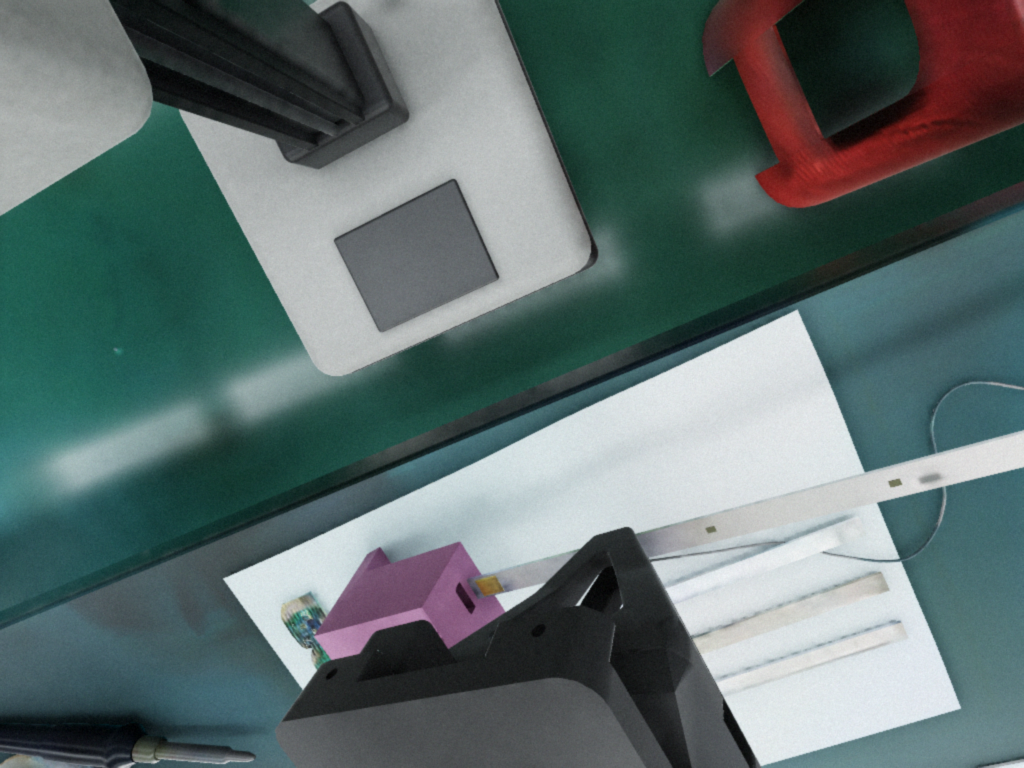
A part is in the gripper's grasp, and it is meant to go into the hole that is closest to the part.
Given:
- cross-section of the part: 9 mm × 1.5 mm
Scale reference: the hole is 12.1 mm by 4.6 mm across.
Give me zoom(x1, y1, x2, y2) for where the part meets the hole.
zoom(430, 540, 530, 640)
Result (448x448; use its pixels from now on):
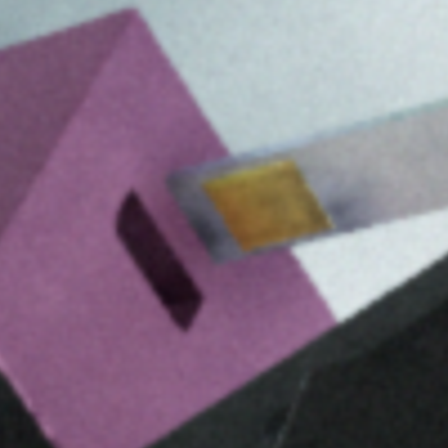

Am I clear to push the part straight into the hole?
Not yet. Shift the part 2.7 mm toward the bottom of the picture and 5.4 mm to the near side. Then slide it straight in.
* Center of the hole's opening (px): (158, 262)
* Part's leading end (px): (192, 218)
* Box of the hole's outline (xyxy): [110, 187, 204, 338]
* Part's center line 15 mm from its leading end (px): (335, 182)
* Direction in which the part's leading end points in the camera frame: [-0.82, 0.37, 0.44]
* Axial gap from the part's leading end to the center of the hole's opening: 0.5 mm
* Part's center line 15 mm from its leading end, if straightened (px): (335, 179)
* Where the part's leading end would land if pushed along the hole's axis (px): (188, 219)
